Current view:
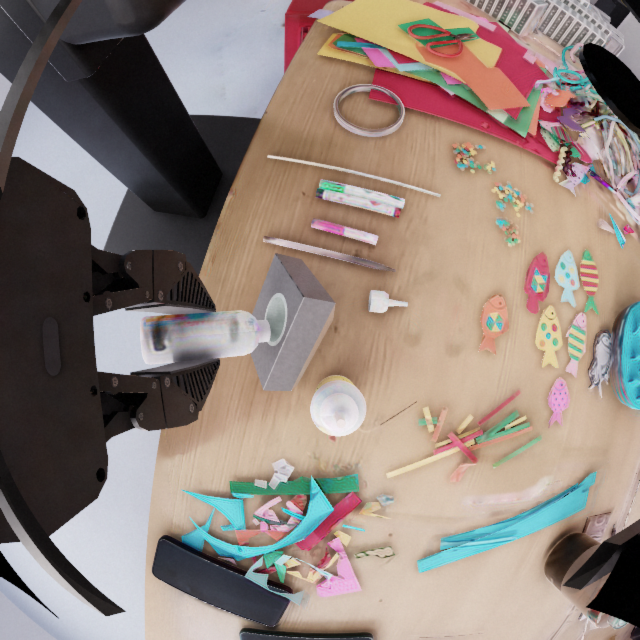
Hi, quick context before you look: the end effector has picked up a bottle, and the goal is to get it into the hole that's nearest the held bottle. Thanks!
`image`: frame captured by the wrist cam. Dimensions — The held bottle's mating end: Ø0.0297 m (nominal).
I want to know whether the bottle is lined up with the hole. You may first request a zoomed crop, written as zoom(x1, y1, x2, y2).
zoom(90, 180, 340, 430)
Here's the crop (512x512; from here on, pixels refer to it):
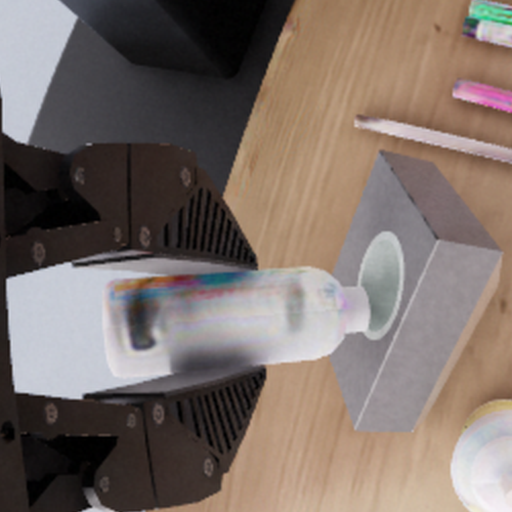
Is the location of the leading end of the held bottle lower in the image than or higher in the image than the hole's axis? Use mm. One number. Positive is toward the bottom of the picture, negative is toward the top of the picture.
8.7
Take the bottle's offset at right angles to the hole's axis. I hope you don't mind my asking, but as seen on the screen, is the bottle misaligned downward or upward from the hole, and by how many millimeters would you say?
Downward, 8.7 mm
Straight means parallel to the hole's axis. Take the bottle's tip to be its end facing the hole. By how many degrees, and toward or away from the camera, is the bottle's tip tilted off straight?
4 degrees, toward the camera.
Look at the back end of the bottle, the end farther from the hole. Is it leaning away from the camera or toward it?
Away
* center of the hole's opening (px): x=378, y=285
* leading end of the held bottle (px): x=362, y=308
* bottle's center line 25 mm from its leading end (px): x=291, y=314
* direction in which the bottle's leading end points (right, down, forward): [0.88, -0.07, 0.47]
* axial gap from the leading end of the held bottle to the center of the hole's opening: 5.7 mm
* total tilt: 12 degrees
